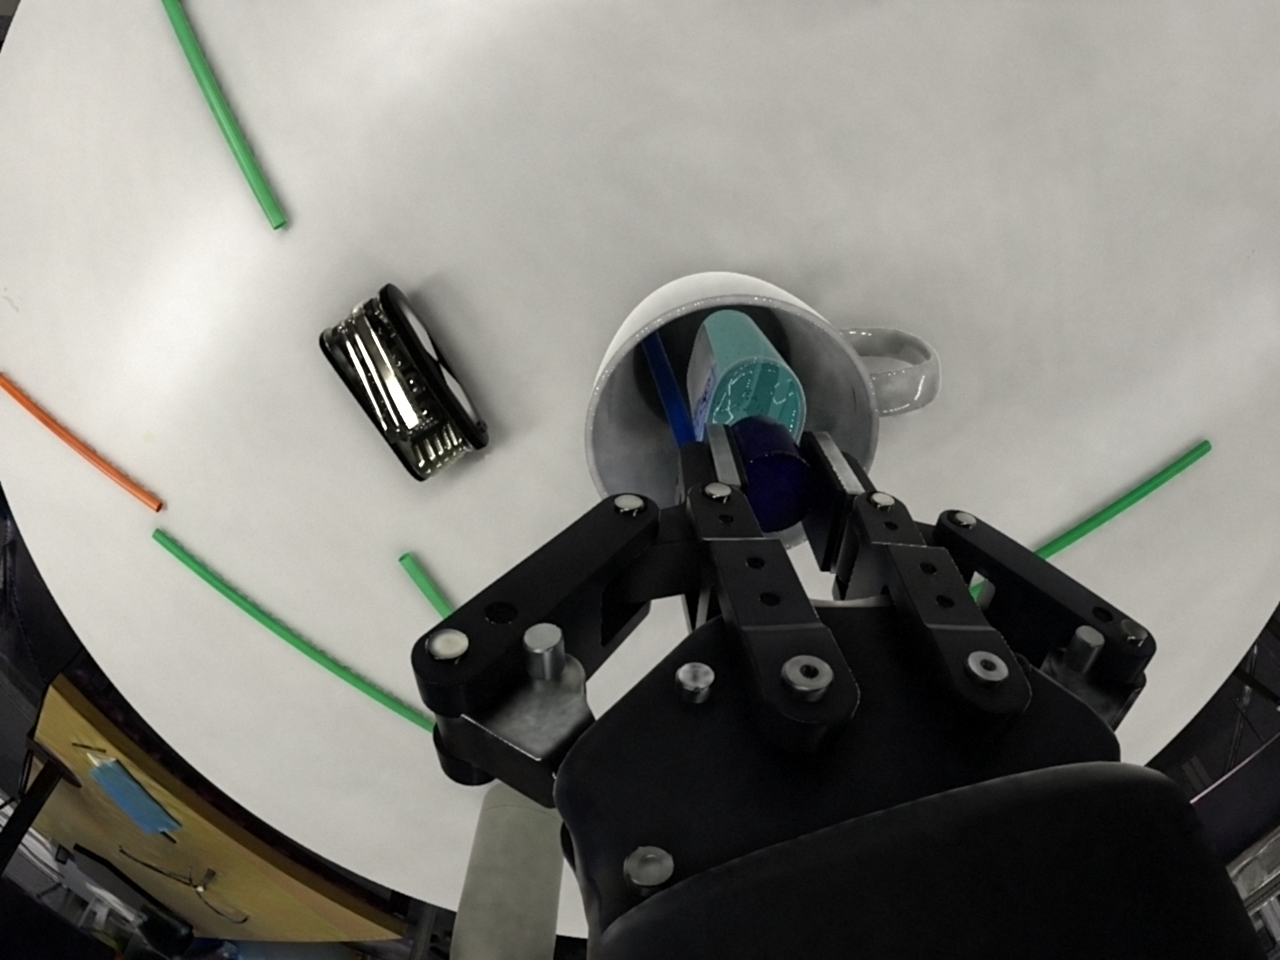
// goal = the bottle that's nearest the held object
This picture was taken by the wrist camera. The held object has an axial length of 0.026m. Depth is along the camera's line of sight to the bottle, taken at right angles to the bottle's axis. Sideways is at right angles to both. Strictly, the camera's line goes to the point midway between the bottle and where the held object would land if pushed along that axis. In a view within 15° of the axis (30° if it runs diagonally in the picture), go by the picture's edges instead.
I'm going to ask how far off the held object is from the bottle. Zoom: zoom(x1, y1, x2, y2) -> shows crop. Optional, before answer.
zoom(660, 370, 840, 550)
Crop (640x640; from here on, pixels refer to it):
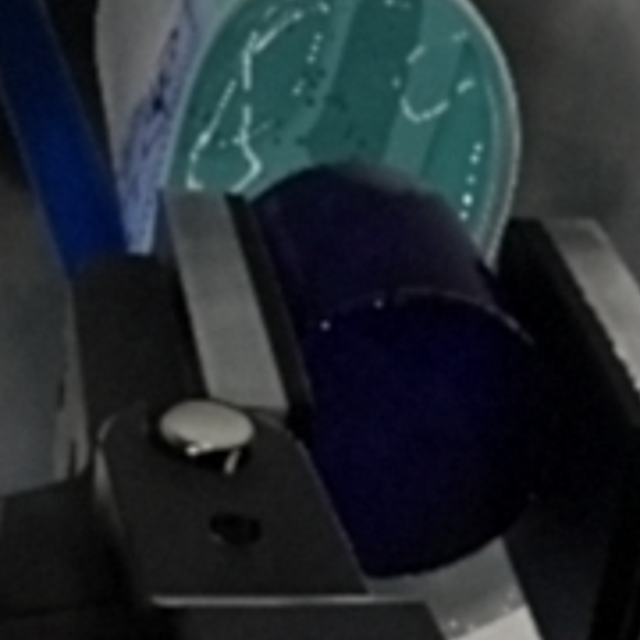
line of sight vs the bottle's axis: 26°
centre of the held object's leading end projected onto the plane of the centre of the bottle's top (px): (320, 227)
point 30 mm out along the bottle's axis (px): (400, 431)
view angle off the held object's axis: 26°
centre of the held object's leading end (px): (342, 288)
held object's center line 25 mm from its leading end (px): (399, 435)
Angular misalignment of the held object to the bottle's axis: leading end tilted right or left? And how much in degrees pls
left, 1°
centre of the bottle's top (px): (341, 265)
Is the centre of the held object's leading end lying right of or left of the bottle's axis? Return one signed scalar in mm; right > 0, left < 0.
-0.6
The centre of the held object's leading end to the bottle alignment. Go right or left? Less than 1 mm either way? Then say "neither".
neither
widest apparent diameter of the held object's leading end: 276 px
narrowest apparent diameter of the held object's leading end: 247 px
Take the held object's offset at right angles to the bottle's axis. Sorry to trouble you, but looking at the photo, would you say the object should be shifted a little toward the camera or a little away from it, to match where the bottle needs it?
away
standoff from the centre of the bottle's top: 12.5 mm
